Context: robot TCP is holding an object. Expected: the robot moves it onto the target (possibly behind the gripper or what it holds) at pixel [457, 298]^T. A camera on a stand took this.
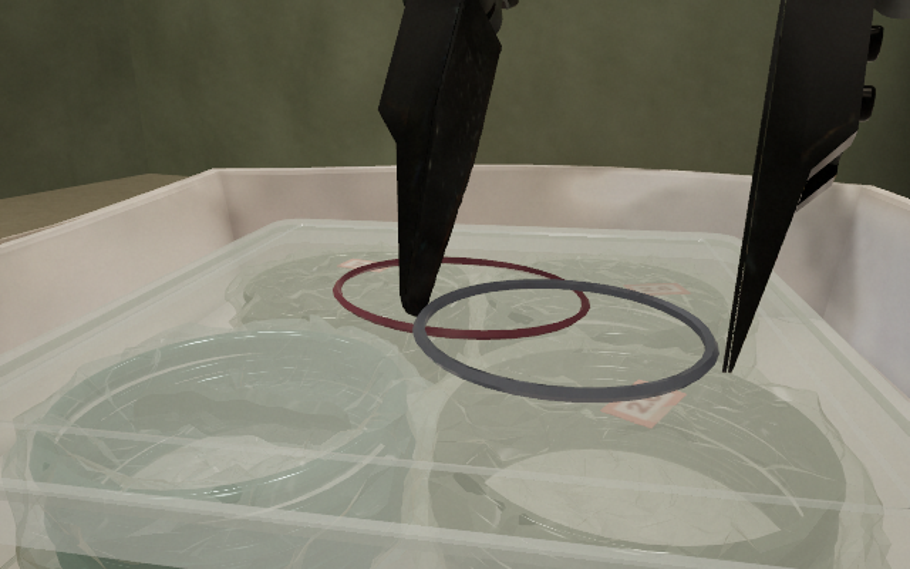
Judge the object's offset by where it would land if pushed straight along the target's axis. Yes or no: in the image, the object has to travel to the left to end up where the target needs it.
Yes
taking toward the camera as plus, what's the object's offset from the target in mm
+26 mm
